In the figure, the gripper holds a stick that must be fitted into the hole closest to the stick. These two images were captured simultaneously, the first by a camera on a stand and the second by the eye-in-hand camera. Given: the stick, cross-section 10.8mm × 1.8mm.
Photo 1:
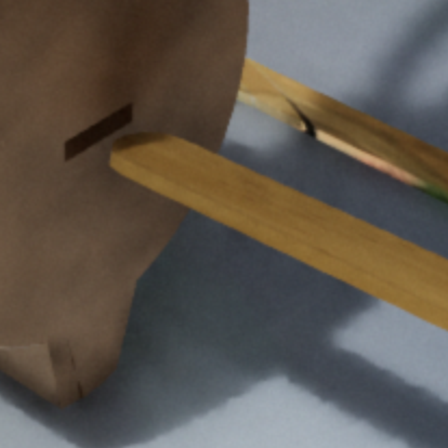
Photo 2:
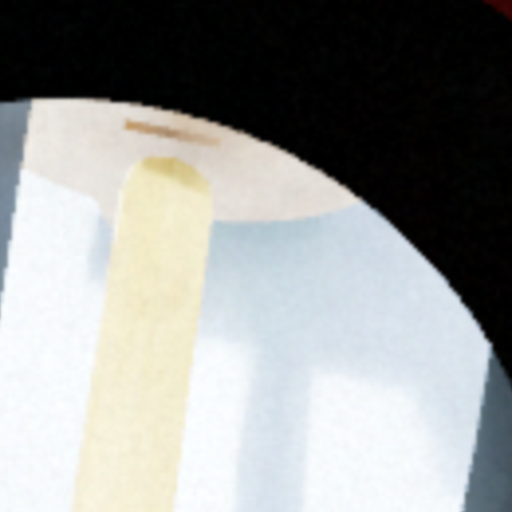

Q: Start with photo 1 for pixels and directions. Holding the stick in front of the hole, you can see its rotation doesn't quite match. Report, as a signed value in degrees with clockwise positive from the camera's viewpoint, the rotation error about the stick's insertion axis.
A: +13 degrees
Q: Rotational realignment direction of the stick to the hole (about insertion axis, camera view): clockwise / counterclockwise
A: counterclockwise
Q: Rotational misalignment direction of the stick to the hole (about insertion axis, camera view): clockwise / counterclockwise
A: clockwise
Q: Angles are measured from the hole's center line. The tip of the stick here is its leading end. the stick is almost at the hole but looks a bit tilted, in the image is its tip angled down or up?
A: its tip is angled down.
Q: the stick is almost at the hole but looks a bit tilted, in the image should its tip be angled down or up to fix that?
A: its tip should be angled up.
